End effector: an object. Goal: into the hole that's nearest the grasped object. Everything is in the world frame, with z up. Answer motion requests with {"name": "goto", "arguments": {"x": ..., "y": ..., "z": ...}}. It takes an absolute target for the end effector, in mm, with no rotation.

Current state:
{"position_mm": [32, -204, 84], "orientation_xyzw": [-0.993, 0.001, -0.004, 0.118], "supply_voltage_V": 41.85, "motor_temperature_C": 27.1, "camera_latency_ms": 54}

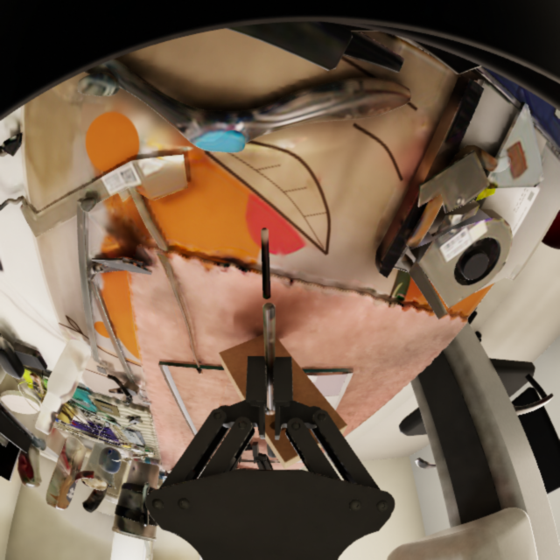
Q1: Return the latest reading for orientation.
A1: [-0.993, 0.001, -0.004, 0.118]

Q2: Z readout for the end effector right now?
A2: 84

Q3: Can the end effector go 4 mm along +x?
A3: {"name": "goto", "arguments": {"x": 36, "y": -204, "z": 84}}
